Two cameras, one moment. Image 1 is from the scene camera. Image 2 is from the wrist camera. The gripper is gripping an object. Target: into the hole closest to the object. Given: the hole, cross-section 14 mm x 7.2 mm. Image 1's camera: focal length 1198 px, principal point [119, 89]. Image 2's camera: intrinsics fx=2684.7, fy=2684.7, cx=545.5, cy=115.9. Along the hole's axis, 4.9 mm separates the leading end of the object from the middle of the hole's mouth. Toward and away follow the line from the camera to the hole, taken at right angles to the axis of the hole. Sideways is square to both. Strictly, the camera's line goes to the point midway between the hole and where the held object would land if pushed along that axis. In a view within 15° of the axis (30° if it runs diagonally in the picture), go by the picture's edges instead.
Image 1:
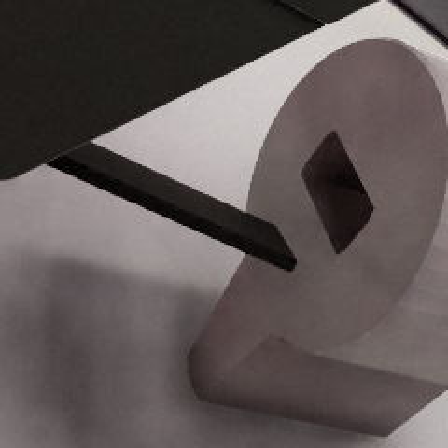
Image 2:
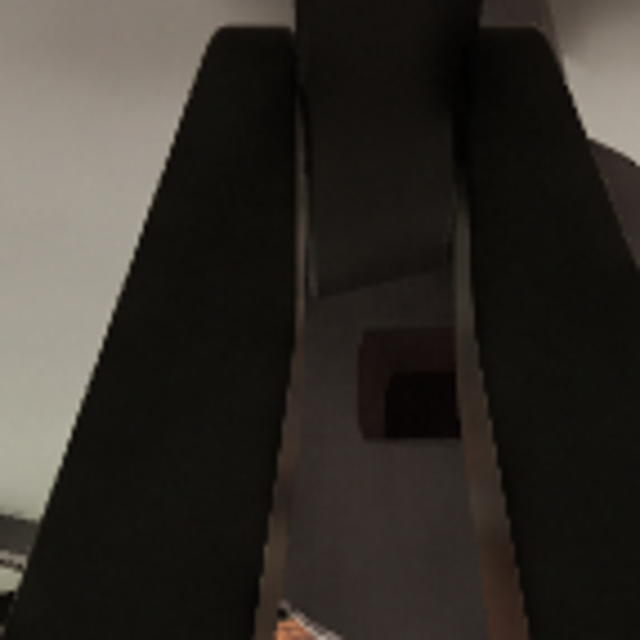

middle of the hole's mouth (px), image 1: [335, 190]
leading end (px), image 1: [284, 249]
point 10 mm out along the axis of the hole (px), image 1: [261, 168]
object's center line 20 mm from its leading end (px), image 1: [124, 177]
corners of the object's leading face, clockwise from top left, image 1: [277, 225], [300, 262], [292, 274], [270, 237]
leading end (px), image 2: [377, 272]
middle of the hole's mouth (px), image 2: [468, 381]
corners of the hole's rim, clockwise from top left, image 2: [358, 329], [580, 322], [581, 435], [355, 441]
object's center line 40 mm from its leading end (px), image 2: [388, 65]
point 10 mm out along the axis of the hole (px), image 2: [447, 339]
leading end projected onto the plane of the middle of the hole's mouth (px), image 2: [389, 294]
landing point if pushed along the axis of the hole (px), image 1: [321, 259]

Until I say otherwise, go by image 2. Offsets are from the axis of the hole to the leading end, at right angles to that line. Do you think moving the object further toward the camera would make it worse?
No

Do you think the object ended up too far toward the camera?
No

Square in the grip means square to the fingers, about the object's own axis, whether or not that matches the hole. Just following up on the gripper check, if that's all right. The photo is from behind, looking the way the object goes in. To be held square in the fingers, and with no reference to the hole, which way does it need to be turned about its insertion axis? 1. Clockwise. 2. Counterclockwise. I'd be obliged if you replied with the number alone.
1

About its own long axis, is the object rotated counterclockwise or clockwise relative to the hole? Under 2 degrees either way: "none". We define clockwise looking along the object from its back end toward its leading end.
counterclockwise

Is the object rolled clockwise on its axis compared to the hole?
no

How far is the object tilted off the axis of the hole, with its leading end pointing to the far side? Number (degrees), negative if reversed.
7

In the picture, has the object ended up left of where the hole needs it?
Yes

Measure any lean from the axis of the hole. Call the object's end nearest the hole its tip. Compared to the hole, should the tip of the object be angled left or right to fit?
Right.

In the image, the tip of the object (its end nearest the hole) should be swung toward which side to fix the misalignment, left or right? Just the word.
right
